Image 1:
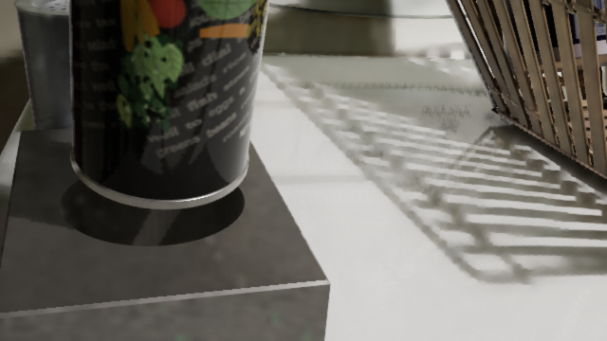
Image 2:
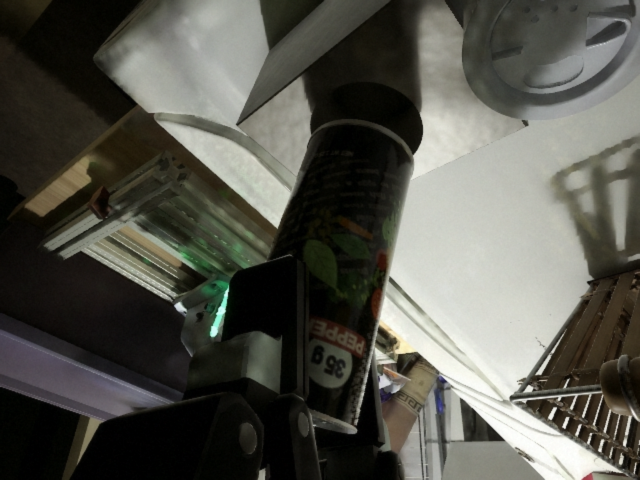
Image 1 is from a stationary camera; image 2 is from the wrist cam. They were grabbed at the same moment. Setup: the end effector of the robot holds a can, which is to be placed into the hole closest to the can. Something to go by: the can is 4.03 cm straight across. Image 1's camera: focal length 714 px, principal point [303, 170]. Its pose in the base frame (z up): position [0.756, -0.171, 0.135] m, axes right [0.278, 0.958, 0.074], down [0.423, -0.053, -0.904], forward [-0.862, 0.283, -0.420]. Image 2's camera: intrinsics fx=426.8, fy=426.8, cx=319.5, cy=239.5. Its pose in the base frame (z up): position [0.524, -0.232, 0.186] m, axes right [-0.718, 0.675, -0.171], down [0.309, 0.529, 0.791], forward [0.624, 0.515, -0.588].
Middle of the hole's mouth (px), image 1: [154, 199]
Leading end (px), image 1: [161, 157]
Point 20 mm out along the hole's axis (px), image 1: [153, 122]
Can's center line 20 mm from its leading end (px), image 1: [166, 80]
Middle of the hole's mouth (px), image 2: [365, 132]
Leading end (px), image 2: [360, 158]
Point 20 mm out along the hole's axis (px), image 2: [359, 168]
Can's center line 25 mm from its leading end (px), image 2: [344, 213]
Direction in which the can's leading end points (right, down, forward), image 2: [0.27, -0.85, 0.45]
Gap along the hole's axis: 12.0 mm
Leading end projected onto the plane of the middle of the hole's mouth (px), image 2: [363, 137]
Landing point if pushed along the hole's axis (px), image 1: [161, 202]

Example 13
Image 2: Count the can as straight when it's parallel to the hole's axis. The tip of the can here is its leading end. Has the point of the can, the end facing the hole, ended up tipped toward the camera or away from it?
Toward the camera

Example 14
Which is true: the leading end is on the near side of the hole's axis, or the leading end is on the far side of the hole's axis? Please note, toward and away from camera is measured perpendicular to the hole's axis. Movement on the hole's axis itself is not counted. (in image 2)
Far side

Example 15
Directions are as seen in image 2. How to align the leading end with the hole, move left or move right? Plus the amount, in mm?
0.3 mm right

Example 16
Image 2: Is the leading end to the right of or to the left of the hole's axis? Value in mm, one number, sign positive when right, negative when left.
-0.3

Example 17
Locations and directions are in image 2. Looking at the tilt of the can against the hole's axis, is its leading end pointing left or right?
Right

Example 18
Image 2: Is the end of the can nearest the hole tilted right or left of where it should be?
right

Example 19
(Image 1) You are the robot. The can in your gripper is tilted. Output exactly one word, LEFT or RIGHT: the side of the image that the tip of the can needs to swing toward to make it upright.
RIGHT

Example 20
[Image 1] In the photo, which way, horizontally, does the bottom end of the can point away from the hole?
Left
